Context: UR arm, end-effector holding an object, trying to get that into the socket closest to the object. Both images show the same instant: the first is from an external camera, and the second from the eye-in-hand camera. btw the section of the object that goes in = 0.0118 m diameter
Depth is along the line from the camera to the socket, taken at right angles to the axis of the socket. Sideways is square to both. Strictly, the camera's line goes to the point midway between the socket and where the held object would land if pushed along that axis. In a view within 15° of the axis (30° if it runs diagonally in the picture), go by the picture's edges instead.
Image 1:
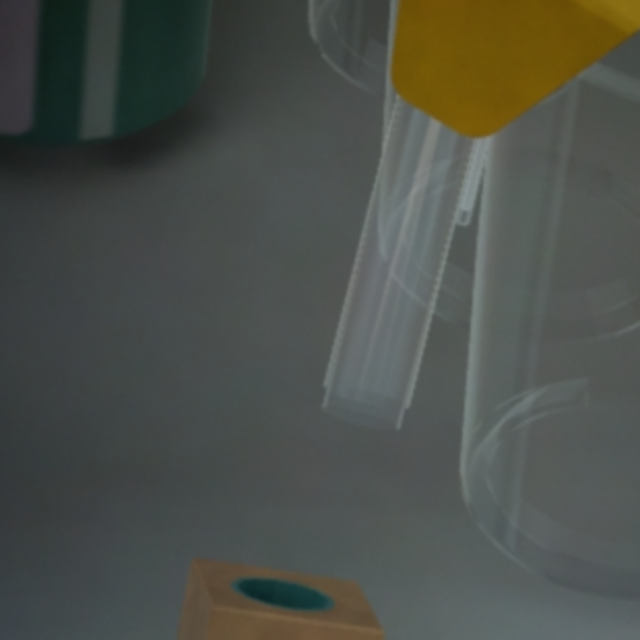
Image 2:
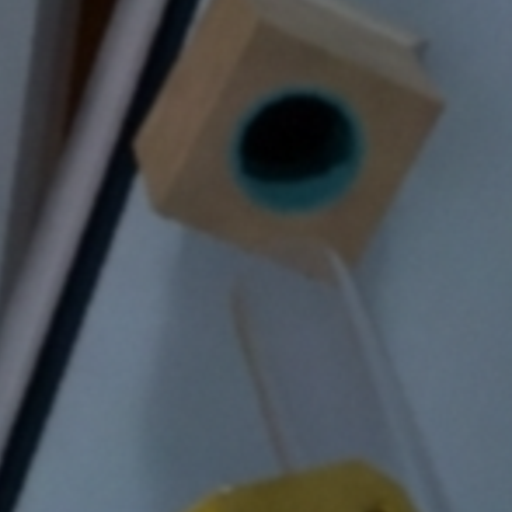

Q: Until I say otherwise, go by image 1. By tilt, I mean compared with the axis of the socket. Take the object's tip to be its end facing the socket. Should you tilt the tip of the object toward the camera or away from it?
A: away
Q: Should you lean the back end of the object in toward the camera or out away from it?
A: toward
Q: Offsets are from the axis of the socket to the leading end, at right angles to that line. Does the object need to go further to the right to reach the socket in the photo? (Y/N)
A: N
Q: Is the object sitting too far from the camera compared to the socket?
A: No
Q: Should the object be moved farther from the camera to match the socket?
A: Yes
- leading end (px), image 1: (360, 418)
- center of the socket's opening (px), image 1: (282, 594)
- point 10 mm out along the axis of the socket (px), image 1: (297, 524)
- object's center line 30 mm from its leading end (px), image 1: (415, 203)
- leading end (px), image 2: (288, 286)
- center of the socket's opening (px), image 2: (297, 150)
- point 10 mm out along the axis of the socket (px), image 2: (314, 187)
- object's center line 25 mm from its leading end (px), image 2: (343, 434)
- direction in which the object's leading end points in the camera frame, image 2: [-0.23, -0.40, 0.89]
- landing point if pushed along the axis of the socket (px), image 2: (246, 178)
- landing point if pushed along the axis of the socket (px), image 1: (322, 606)
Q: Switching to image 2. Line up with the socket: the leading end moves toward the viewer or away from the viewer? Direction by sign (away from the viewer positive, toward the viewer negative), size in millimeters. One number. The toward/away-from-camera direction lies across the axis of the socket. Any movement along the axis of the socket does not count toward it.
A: -0.6
